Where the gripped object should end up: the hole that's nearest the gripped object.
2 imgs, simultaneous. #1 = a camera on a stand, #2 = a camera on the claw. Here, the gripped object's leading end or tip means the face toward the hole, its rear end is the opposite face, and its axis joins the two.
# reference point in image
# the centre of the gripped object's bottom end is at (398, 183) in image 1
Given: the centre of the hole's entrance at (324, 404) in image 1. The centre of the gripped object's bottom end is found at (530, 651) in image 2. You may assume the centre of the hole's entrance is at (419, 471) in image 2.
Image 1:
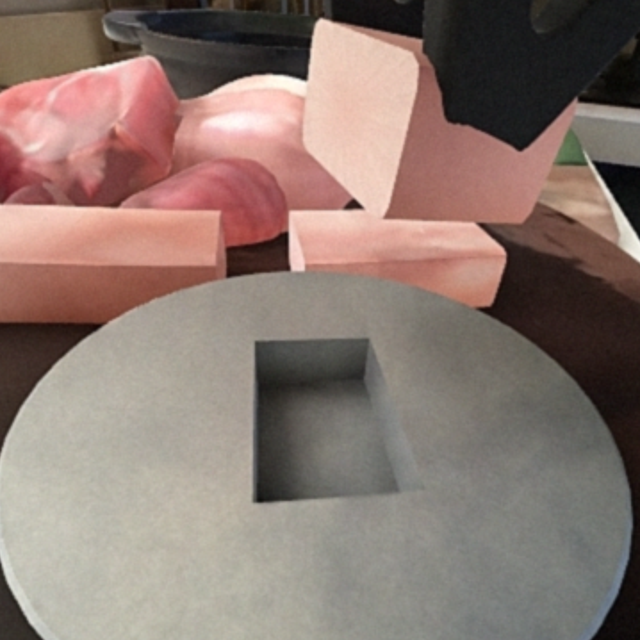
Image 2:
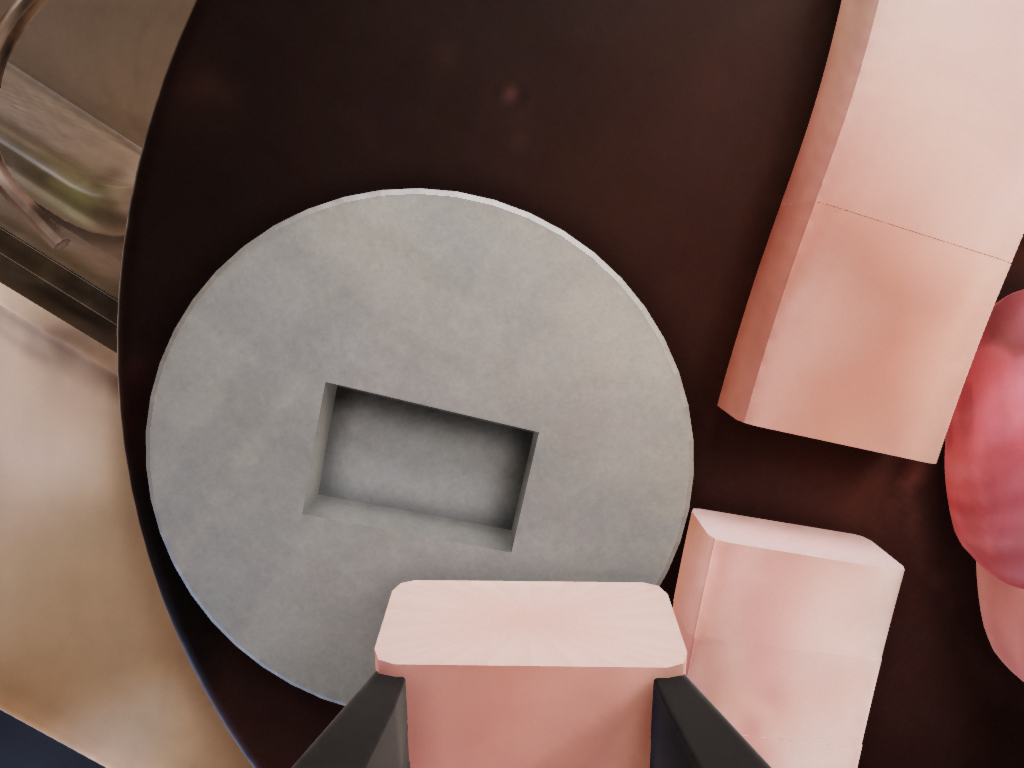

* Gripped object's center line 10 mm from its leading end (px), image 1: (415, 117)
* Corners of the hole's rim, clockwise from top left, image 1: (250, 341), (373, 337), (425, 490), (252, 504)
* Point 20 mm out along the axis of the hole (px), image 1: (331, 304)
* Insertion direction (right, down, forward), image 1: [-0.06, 0.73, 0.68]
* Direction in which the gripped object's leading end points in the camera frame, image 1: [-0.17, 0.74, 0.65]
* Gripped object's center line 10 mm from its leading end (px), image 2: (530, 697)
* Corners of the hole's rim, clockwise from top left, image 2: (324, 382), (540, 427), (510, 556), (301, 513)
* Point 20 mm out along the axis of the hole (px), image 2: (403, 508)
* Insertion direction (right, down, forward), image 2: [0.00, -0.18, 0.98]
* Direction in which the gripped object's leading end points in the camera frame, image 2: [0.01, -0.29, 0.96]
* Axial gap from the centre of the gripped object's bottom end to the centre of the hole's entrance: 29.7 mm
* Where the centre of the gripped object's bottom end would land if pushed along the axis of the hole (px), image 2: (526, 568)
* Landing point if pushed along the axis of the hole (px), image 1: (377, 328)

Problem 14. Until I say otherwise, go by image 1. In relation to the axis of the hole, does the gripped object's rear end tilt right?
Yes

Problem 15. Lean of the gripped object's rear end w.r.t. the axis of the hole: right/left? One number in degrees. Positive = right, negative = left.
6

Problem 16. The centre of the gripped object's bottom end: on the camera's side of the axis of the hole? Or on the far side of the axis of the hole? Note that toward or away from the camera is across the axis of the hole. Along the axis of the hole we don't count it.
Far side

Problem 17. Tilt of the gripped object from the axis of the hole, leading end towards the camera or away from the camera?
Towards

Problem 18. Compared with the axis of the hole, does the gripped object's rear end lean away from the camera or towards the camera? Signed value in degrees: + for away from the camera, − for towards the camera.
2

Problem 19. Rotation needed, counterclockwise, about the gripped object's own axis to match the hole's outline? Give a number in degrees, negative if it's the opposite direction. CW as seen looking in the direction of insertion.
-13
